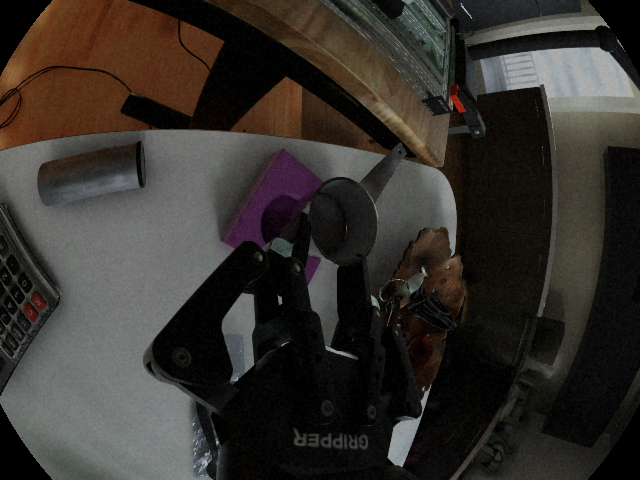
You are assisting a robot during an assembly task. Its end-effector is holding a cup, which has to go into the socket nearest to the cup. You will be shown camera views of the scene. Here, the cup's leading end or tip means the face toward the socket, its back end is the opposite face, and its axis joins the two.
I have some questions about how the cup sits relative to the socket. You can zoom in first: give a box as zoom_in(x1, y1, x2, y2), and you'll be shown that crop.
zoom_in(240, 160, 380, 300)
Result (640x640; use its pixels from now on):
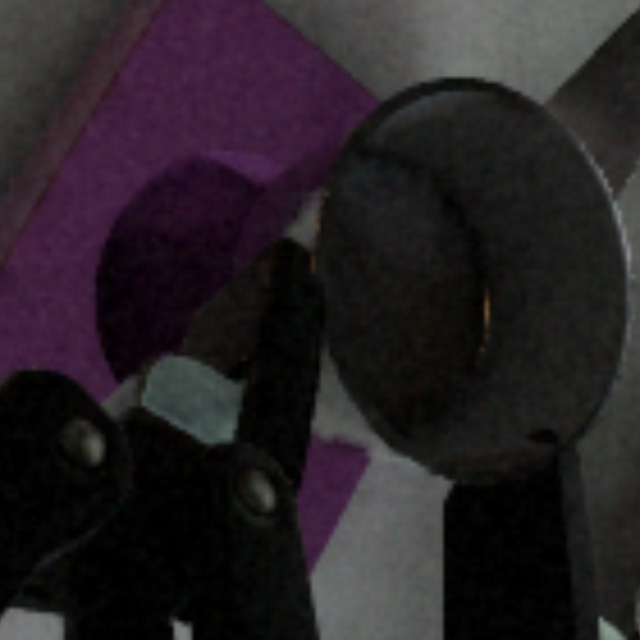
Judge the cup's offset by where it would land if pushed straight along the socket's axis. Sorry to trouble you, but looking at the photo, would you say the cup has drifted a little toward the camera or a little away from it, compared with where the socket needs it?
away
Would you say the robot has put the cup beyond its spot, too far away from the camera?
Yes
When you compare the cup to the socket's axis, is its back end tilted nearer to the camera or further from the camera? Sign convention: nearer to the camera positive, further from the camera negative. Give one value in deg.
2
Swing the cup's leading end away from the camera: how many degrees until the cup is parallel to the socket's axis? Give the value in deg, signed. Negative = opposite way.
-2
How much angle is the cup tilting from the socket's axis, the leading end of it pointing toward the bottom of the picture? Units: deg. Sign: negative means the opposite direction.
9
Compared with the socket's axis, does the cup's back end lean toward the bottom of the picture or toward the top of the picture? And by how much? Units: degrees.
Up, 9°
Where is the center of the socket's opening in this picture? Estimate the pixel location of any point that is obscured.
[229, 295]
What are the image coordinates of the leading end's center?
[365, 298]
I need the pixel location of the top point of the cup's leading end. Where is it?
[371, 149]
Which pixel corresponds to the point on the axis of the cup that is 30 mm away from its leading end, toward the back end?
[488, 278]
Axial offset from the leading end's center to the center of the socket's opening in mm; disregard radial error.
37.3 mm
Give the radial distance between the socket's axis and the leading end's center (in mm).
4.6 mm
